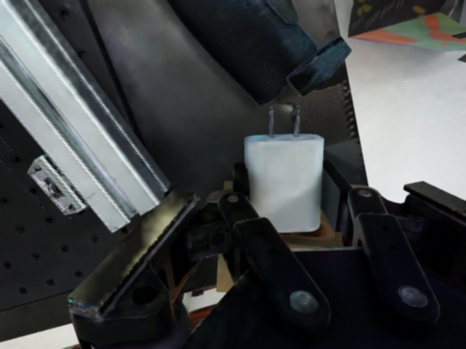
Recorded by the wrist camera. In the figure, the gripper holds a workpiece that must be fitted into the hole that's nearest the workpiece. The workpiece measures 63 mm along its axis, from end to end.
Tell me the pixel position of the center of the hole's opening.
(290, 225)

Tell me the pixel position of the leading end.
(282, 223)

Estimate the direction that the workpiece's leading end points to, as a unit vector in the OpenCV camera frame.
[0.03, 0.97, 0.26]

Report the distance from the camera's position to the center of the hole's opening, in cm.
18.5 cm

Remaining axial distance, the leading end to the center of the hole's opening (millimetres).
4.7 mm

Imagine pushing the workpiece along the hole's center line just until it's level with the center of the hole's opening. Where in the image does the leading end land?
(280, 231)

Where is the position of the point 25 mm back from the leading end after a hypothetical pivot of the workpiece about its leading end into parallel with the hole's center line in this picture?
(289, 180)

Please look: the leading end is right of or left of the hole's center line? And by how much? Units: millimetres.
4.8 mm left

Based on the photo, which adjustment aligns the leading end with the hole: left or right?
right

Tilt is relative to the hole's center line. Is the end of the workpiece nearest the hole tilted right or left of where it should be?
right

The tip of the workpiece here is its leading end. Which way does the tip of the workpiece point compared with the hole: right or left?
Right

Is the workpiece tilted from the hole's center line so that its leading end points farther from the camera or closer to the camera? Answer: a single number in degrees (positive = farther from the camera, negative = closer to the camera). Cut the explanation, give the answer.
-1

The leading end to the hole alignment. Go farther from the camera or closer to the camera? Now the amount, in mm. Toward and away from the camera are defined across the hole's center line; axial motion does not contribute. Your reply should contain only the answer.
10.5 mm farther

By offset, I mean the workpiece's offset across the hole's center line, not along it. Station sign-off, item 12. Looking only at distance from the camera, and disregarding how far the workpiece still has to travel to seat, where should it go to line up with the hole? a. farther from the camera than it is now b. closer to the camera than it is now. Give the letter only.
a

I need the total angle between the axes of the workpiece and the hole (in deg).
8
